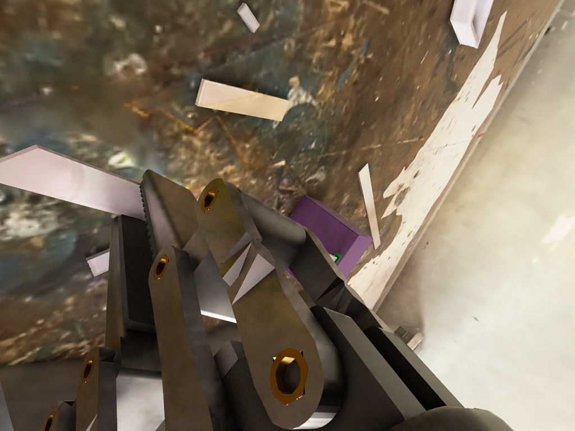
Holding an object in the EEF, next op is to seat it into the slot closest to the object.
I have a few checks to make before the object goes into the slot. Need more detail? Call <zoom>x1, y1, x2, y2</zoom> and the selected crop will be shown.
<zoom>280, 210, 380, 310</zoom>
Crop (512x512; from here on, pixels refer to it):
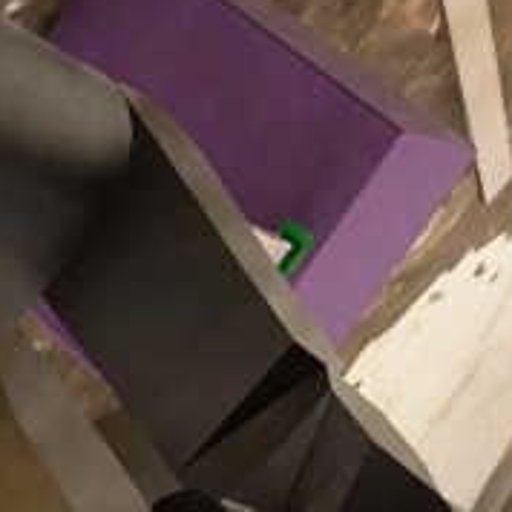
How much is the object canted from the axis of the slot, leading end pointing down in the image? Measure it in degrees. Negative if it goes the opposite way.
+7
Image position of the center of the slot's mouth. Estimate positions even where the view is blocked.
[267, 275]
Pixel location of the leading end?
[261, 273]
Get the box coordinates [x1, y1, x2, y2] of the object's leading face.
[230, 235, 291, 310]
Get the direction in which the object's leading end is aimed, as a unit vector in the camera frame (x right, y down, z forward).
[0.52, 0.25, 0.82]
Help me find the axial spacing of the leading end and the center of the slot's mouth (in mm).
2.1 mm
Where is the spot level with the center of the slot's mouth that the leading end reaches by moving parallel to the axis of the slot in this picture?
[265, 273]
